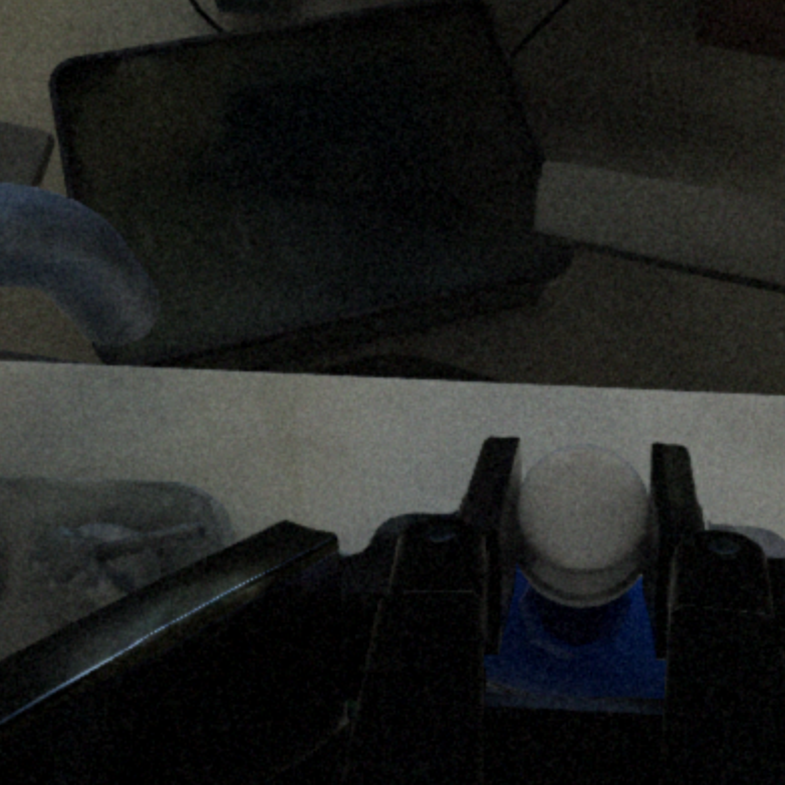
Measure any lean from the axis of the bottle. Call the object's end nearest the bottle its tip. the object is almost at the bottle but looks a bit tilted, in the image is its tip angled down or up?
its tip is angled down.
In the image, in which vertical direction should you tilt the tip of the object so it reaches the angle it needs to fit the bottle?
Up
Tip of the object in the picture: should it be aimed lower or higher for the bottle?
higher
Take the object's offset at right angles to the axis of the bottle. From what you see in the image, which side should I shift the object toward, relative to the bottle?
The right
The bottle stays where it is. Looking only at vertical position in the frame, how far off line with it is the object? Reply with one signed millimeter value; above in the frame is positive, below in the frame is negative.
+10.2 mm
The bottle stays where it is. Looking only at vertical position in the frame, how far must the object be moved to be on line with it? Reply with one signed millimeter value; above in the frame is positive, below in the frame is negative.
-10.2 mm
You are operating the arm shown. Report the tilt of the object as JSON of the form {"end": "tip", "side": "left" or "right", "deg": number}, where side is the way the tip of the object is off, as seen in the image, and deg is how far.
{"end": "tip", "side": "right", "deg": 7.5}
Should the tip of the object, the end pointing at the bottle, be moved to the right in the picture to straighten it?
No
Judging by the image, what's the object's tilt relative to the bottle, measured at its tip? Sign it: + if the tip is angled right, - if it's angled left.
7.5°
